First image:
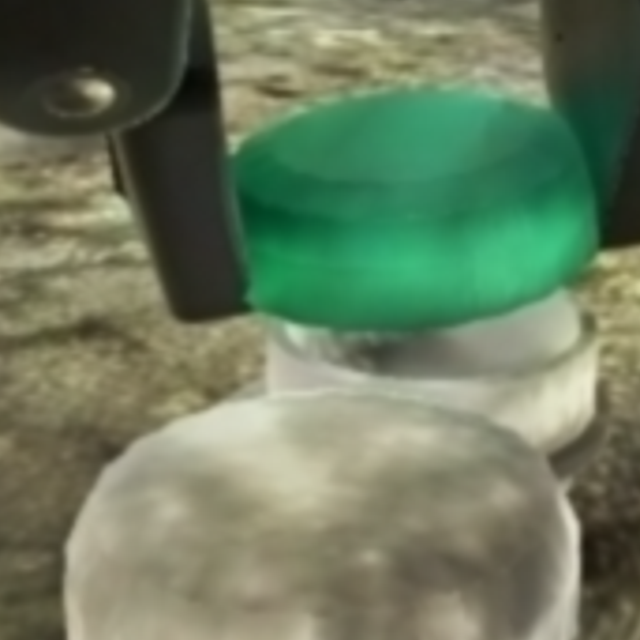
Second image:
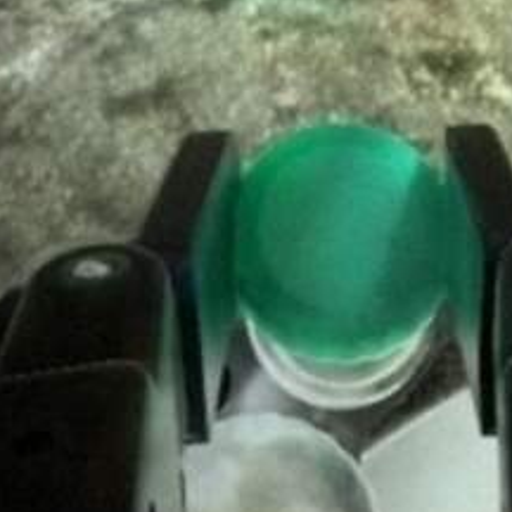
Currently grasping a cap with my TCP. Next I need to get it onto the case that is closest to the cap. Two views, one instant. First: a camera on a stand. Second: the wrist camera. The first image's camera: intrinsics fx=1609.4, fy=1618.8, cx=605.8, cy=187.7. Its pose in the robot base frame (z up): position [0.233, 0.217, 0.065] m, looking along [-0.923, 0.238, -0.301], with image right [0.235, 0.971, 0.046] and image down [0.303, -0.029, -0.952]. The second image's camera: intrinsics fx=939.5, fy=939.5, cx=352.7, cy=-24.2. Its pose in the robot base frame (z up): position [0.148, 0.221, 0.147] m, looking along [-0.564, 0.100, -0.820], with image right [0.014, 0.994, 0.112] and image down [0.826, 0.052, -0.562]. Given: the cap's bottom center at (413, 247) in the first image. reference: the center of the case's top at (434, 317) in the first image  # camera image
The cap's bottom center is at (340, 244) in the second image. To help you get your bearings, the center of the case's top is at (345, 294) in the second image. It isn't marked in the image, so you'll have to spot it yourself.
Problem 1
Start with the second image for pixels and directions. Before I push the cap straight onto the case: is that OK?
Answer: Not yet. Tilt the cap's tail end 3.9° to the right and 5.2° further from the camera, pivoting on its bottom. Move the cap 2.9 mm to the right and 5.1 mm nearer to the camera. Then guide it straight on.
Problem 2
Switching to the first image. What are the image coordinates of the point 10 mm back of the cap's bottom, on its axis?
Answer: (404, 135)
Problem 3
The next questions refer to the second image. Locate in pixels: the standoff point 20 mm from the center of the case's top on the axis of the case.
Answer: (362, 248)
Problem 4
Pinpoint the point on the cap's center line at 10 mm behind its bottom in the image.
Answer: (340, 224)
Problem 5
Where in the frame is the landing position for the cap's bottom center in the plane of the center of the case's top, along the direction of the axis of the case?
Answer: (337, 254)
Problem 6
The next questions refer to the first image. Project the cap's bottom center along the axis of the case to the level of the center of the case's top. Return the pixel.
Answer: (413, 292)
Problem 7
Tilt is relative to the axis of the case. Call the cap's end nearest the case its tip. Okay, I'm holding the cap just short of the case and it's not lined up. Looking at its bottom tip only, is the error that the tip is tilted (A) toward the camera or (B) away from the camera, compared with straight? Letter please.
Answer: B
